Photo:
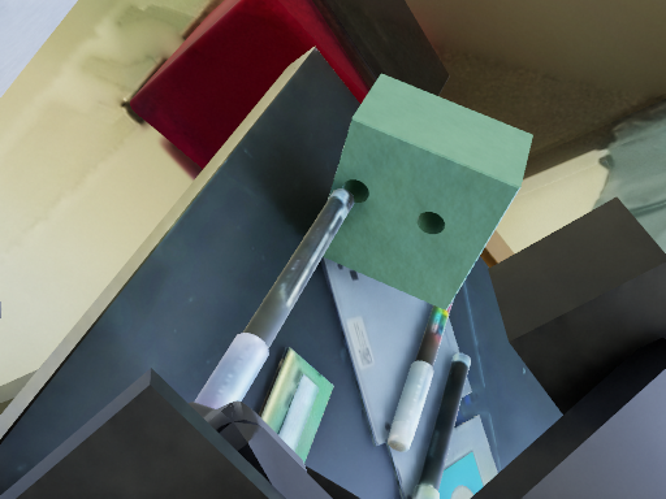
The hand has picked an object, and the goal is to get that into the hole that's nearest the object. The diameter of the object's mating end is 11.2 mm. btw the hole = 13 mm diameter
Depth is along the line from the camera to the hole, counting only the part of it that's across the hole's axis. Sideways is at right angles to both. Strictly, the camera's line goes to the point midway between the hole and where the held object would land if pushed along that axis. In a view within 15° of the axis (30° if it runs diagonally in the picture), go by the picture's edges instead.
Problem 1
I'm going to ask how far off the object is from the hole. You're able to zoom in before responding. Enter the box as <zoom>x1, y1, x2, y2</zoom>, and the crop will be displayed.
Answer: <zoom>290, 150, 430, 290</zoom>
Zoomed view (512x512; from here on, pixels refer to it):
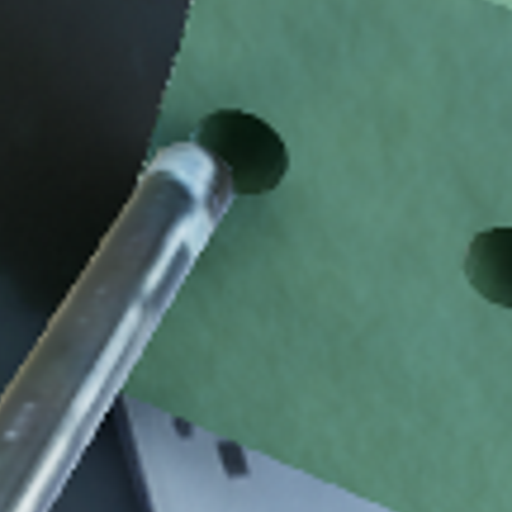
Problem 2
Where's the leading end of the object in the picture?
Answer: x=194, y=177
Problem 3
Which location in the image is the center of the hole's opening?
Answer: x=239, y=152
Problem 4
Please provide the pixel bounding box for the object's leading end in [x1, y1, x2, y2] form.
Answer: [153, 139, 235, 213]
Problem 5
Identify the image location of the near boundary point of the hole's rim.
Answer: x=259, y=117
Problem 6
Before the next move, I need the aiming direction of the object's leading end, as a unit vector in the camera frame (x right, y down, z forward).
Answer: [0.34, -0.60, 0.73]
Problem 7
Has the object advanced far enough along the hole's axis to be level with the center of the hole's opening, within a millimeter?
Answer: no
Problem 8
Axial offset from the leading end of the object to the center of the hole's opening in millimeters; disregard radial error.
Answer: 3 mm
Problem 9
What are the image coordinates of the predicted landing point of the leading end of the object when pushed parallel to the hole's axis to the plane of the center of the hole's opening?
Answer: x=202, y=163
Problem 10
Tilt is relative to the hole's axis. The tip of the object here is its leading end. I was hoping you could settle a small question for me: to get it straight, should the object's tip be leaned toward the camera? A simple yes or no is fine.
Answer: Yes
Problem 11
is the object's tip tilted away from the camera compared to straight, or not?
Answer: yes
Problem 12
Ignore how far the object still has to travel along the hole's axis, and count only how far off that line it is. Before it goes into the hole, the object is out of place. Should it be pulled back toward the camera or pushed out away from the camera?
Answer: Pulled back
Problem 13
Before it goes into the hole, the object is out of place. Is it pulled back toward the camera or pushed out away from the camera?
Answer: Pushed out
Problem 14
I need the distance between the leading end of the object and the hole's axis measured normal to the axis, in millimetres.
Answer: 6
